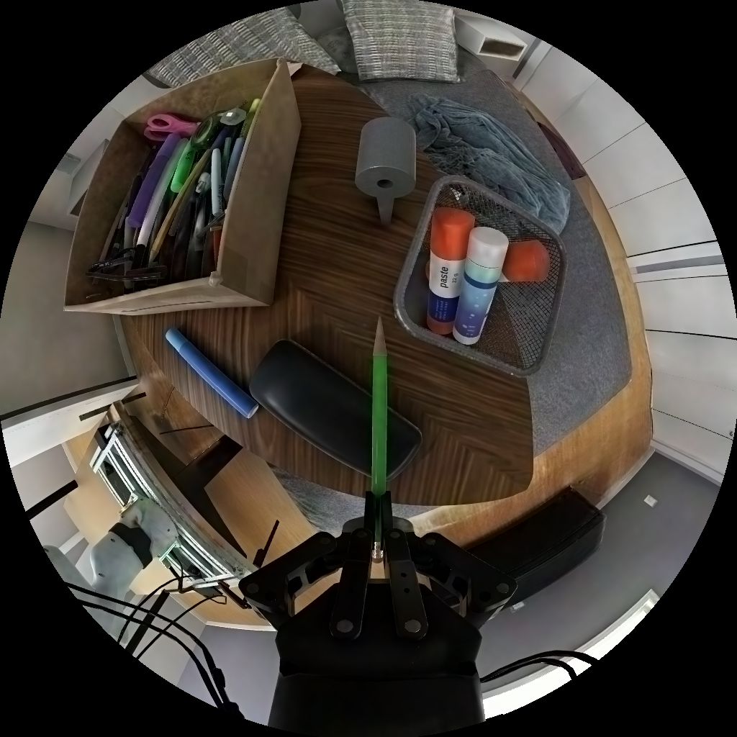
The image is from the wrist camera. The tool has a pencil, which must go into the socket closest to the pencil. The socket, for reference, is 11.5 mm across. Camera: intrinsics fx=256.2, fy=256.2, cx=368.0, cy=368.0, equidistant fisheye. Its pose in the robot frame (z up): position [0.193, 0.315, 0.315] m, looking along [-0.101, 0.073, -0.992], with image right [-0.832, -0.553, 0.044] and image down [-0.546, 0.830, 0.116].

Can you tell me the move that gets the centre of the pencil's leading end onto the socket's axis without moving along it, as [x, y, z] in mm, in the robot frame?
[2.5, 1.4, 3.9]

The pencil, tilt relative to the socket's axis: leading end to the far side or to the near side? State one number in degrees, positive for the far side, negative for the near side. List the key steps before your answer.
If it were straight, the pencil would be seen about 85° from end-on
It's seen about 78° from end-on
Its tail end leans 85 - 78 = 7° to the near side, so its leading end points to the far side
Answer: 7

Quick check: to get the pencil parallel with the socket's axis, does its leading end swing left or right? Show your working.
Leading end at (379, 316)
50 mm back along its center line: (379, 395)
If it were straight, that would be at (374, 393)
The difference has a component of 5.7 px right
At about 1.57 px/mm, that's 5.7 / 1.57 = 3.6 mm
Its tail end leans asin(3.6 / 50) = 4° that way, so its leading end points left
Answer: right

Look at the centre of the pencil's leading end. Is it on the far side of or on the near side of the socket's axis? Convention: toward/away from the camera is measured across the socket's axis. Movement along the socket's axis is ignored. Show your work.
Leading end at (379, 316), socket at (385, 183)
Gap along the axis ≈ 95.7 mm
Pushed straight in, it lands at (388, 187)
Its miss has a component of 3.1 px to the far side
Scale that way ≈ 0.74 px/mm
Offset = 3.1 / 0.74 = 4.2 mm
Answer: far side

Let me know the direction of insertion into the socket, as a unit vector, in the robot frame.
[0.49, -0.87, 0.00]
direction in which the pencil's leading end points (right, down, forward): [0.00, -1.00, 0.00]
